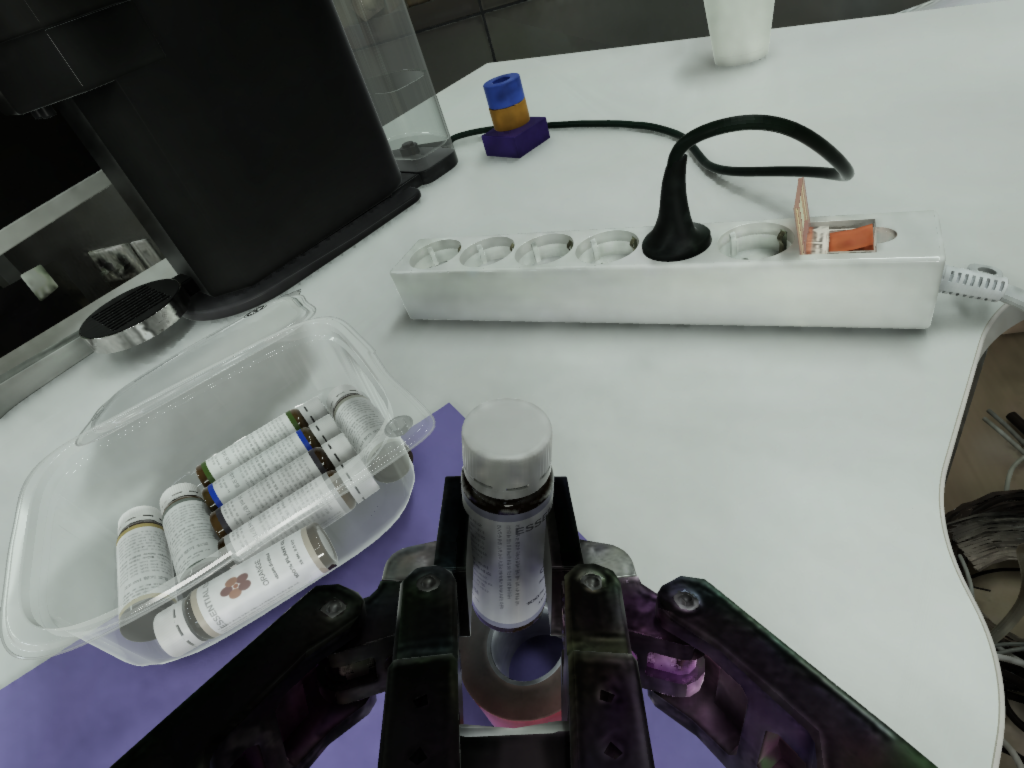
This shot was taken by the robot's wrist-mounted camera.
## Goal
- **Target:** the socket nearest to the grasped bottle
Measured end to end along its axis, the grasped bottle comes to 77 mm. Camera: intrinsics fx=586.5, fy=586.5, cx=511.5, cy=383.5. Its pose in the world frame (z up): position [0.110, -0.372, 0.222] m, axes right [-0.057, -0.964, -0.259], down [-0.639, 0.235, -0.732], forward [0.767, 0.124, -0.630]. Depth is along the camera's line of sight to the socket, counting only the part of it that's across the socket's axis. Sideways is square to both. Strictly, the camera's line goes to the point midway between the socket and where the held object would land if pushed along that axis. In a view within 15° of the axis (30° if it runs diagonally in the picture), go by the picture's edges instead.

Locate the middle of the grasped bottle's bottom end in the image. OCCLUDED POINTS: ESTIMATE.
[508, 598]

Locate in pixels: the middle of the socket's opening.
[527, 640]

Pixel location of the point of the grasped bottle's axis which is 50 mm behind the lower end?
[507, 499]

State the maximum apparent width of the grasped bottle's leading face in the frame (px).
73 px

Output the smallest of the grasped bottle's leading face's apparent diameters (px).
68 px

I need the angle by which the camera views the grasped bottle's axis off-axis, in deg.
29 deg

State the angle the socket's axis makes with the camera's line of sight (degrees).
29 deg

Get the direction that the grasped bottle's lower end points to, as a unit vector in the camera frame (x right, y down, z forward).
[0.00, 0.76, 0.65]

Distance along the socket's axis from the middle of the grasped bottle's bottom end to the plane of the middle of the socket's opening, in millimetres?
27.7 mm

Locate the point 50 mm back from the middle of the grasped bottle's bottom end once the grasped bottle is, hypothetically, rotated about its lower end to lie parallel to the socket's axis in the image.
[459, 503]

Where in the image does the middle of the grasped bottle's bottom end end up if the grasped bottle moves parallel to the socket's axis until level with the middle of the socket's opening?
[529, 638]

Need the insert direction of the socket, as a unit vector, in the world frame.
[0.00, 0.00, -1.00]

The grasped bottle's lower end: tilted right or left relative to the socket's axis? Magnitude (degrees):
left, 13 deg

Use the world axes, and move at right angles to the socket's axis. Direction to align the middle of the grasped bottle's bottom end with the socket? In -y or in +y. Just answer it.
+y

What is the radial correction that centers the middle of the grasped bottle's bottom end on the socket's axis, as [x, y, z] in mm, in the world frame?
[-0.5, 0.7, 0.0]

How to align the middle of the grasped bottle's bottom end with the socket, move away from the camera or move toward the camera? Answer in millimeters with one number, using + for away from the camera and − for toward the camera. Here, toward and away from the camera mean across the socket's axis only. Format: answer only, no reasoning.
-0.2

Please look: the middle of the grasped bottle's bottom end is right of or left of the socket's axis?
right

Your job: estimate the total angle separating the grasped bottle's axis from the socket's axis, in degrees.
15 deg
